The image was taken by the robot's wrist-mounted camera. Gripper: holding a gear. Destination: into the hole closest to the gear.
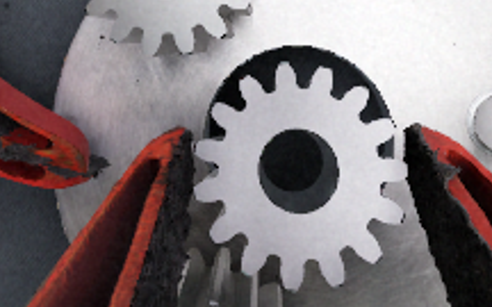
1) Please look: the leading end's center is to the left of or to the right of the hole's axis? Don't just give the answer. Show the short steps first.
Leading end at (292, 159), hole at (297, 139)
Gap along the axis ≈ 8.4 mm
Pushed straight in, it lands at (290, 151)
Its miss has a component of 7.7 px left
Scale that way ≈ 3.72 px/mm
Offset = 7.7 / 3.72 = 2.1 mm
=> left
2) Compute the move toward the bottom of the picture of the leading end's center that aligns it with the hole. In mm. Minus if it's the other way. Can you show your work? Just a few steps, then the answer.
Leading end at (292, 159), hole at (297, 139)
Gap along the axis ≈ 8.4 mm
Pushed straight in, it lands at (290, 151)
Its miss has a component of 11.3 px toward the bottom of the picture
Scale that way ≈ 3.78 px/mm
Offset = 11.3 / 3.78 = 3.0 mm
=> -3.0
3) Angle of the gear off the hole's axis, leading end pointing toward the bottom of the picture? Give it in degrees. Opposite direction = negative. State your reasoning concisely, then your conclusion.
Leading end at (292, 159)
20 mm back along its center line: (296, 167)
If it were straight, that would be at (298, 185)
The difference has a component of 17.9 px toward the top of the picture
At about 4.98 px/mm, that's 17.9 / 4.98 = 3.6 mm
Its back end leans asin(3.6 / 20) = 10° that way, so its leading end points toward the bottom of the picture
=> 10
